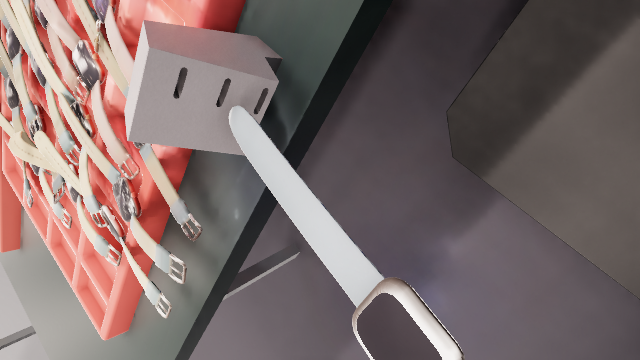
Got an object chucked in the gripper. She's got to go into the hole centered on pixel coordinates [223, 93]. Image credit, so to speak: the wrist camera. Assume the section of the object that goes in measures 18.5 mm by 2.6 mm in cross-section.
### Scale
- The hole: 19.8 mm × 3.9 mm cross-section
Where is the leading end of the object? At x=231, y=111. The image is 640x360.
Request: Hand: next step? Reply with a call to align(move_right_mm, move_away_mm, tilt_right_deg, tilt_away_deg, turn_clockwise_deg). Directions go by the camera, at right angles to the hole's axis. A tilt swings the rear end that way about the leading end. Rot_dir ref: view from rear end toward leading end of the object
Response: align(-0.4, -8.9, -10, -5, -1)
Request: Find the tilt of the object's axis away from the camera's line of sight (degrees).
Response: 43
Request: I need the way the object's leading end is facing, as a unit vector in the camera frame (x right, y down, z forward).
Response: [-0.55, -0.67, 0.51]
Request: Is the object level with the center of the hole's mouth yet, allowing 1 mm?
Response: No
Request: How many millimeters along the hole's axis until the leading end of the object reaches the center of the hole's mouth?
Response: 6.8 mm
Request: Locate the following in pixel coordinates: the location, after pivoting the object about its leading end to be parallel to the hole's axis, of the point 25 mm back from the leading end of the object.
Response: x=242, y=137
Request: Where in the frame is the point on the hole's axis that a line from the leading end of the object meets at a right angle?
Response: x=226, y=99
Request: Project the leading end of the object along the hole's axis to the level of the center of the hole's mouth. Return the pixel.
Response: x=228, y=104
